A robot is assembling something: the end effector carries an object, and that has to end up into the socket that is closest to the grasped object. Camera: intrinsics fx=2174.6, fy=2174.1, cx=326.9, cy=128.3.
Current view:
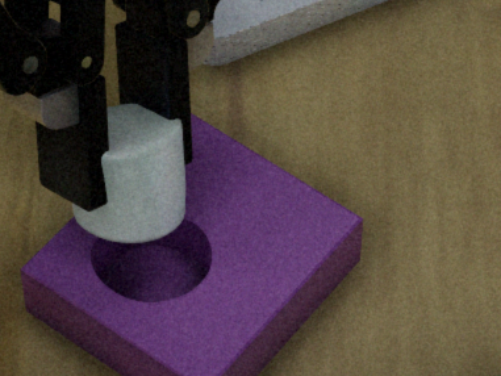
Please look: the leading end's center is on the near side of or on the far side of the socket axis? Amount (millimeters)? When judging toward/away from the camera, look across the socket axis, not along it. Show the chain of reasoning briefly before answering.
Leading end at (130, 220), socket at (151, 256)
Gap along the axis ≈ 6.4 mm
Pushed straight in, it lands at (131, 234)
Its miss has a component of 23.2 px to the far side
Scale that way ≈ 3.06 px/mm
Offset = 23.2 / 3.06 = 7.6 mm
Answer: Far side, 7.6 mm

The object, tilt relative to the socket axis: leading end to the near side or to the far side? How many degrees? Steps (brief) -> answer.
If it were straight, the object would be seen about 35° from end-on
It's seen about 58° from end-on
Its rear end leans 58 - 35 = 23° to the far side, so its leading end points to the near side
Answer: Near side, 23°

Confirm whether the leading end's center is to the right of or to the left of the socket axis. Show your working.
Leading end at (130, 220), socket at (151, 256)
Gap along the axis ≈ 6.4 mm
Pushed straight in, it lands at (131, 234)
Its miss has a component of 18.3 px left
Scale that way ≈ 3.73 px/mm
Offset = 18.3 / 3.73 = 4.9 mm
Answer: Left

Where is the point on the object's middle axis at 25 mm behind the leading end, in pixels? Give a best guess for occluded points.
(126, 139)

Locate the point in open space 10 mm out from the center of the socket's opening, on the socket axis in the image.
(150, 234)

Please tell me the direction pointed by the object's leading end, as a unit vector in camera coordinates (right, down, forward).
[0.00, 0.87, 0.50]

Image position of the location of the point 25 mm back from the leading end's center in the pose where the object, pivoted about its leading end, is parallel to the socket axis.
(126, 164)
